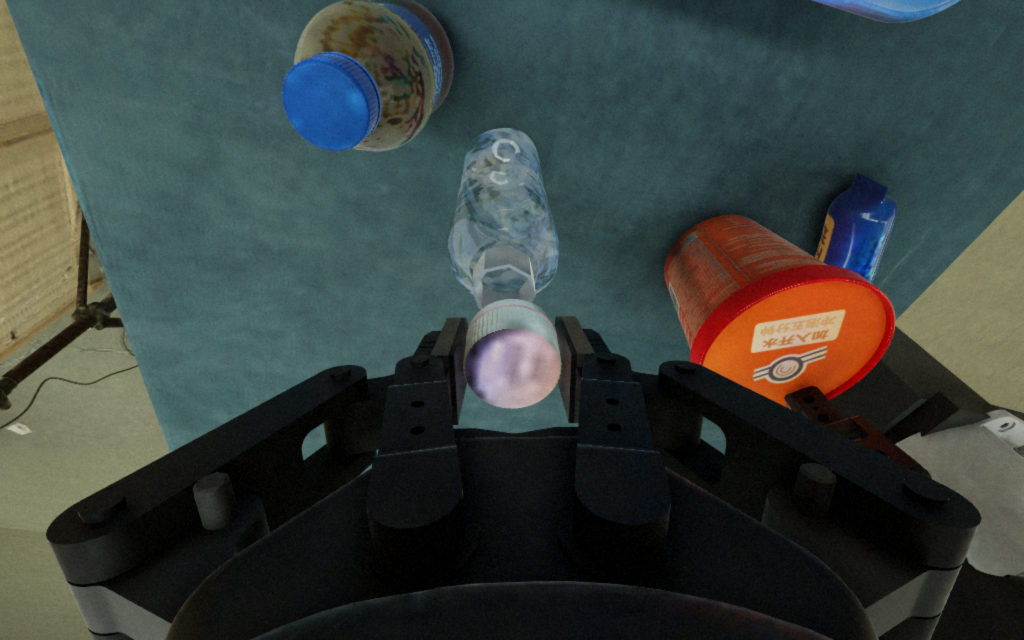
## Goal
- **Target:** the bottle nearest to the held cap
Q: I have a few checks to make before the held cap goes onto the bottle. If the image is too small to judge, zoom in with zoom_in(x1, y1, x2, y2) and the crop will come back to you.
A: zoom_in(410, 210, 610, 410)
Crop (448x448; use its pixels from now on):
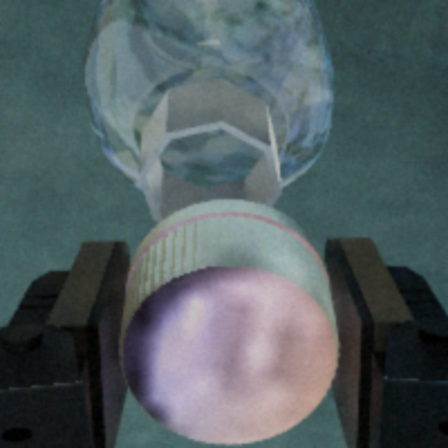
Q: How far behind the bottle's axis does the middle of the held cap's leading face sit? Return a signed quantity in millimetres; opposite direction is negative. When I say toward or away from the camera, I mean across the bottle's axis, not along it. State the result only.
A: 0.1
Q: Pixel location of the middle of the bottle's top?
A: (210, 184)
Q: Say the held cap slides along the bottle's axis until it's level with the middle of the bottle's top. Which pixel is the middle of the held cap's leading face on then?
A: (224, 184)
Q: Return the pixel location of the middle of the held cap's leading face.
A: (228, 290)
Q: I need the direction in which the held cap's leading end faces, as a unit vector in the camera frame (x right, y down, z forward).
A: [-0.01, -0.46, 0.89]
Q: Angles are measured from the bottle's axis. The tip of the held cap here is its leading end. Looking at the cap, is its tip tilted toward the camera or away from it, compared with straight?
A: away
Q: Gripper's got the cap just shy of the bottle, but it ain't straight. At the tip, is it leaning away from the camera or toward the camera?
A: Away
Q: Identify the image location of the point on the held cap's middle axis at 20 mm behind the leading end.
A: (229, 360)
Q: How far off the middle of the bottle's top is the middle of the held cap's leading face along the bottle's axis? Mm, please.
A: 30.8 mm
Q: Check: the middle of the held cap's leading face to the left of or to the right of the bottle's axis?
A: Right
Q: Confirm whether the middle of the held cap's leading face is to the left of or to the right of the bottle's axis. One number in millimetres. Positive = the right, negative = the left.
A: 2.6
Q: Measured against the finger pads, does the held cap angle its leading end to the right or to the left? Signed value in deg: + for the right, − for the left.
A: 0
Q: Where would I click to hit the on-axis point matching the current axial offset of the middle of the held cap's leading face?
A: (212, 290)
